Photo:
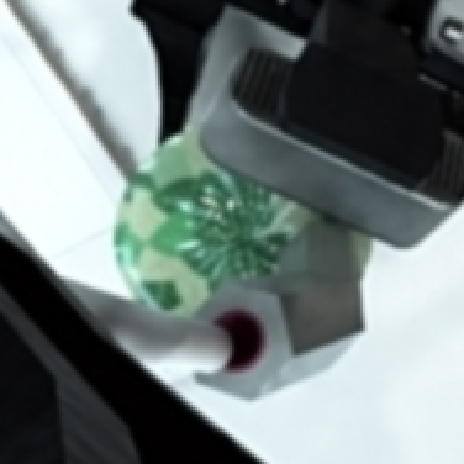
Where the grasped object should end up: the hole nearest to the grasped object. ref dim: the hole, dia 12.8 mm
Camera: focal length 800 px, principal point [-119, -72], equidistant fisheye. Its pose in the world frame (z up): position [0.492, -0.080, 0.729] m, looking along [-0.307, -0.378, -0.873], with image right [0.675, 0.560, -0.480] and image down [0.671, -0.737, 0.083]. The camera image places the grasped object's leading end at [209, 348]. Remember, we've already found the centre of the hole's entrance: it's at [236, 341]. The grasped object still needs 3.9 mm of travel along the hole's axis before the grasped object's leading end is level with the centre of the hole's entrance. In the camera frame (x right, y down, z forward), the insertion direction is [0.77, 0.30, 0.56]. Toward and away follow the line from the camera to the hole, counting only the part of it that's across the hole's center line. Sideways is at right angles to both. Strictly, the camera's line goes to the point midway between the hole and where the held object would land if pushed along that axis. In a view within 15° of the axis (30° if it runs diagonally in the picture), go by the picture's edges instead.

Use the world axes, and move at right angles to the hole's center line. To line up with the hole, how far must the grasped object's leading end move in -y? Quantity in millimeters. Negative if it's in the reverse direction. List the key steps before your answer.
Move down in the image ≈ -0.3 mm, along [0.78, -0.36, 0.51]
Move away from the camera ≈ -5.3 mm, along [-0.30, -0.93, -0.20]
y: -0.3 × -0.36 + -5.3 × -0.93 = 5.0 mm
Final answer: -5.0
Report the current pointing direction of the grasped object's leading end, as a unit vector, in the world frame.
[0.55, -0.26, -0.79]
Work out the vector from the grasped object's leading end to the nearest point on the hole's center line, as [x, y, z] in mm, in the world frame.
[1.3, 5.1, 0.9]
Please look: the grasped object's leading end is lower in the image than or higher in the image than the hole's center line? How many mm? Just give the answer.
Lower, 0.3 mm
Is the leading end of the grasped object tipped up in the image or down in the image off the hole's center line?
Down
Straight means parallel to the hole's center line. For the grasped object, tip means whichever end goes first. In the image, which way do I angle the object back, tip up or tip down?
Tip up
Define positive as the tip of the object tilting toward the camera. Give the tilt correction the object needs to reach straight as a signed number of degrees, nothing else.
13
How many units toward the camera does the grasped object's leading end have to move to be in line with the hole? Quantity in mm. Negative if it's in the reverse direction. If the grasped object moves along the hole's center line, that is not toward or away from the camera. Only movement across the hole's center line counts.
5.3
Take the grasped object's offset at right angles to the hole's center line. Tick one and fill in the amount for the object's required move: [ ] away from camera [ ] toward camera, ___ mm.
Toward camera, 5.3 mm
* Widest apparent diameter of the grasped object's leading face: 48 px
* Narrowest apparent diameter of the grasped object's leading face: 43 px
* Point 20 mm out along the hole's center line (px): [196, 350]
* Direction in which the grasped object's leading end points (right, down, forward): [0.61, 0.50, 0.62]
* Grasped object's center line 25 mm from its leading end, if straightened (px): [155, 360]
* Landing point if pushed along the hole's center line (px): [217, 346]
